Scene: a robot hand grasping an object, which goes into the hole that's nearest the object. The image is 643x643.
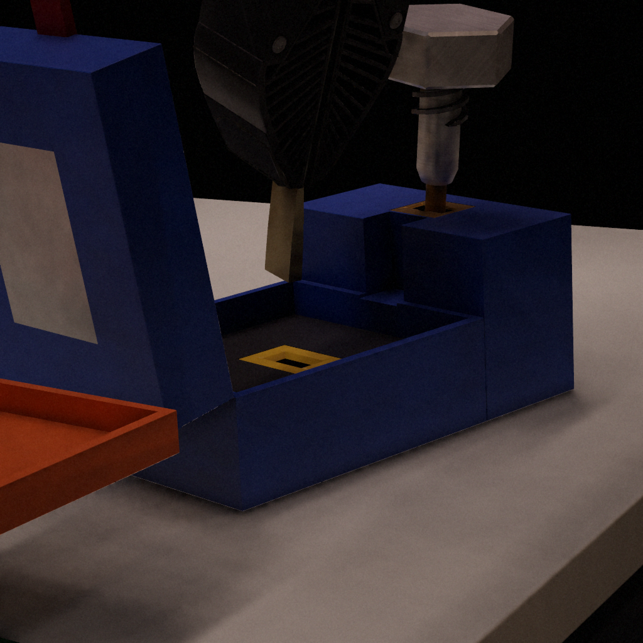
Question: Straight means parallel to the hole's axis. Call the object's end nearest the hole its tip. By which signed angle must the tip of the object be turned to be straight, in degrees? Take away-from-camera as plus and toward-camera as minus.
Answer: -7°
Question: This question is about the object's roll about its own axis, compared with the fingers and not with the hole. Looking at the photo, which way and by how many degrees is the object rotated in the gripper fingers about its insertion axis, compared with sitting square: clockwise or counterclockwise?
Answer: clockwise, 9°
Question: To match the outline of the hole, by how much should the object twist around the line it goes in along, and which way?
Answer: Anticlockwise, 8°.
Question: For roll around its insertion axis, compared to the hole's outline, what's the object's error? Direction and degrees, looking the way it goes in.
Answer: Clockwise 8°
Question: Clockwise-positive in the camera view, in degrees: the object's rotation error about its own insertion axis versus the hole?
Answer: 8°
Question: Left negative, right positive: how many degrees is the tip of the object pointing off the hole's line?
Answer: -6°
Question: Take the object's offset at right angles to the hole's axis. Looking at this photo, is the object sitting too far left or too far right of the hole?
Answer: It's sitting too far left.
